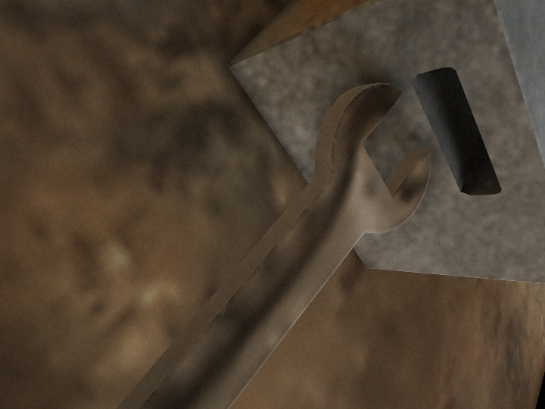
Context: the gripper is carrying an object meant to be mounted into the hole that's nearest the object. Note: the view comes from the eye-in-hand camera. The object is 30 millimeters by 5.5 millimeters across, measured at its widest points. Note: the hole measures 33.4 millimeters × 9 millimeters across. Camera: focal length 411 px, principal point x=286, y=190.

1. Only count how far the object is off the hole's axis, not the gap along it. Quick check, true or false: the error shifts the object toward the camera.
True

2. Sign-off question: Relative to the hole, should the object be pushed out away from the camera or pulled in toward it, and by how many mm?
Out away from the camera, 0.7 mm

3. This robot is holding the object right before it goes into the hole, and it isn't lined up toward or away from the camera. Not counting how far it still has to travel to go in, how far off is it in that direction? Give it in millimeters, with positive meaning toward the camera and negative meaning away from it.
+0.7 mm

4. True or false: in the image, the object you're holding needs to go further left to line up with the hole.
False

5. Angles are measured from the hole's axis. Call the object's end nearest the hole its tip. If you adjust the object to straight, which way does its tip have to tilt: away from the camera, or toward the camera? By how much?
Away from the camera, 7 degrees

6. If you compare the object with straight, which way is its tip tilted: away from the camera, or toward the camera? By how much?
Toward the camera, 7 degrees

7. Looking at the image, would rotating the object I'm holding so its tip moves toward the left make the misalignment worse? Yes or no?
No
